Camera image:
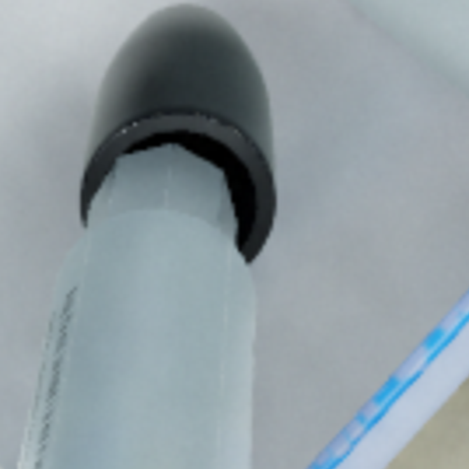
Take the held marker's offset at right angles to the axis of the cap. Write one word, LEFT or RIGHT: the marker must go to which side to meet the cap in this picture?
RIGHT
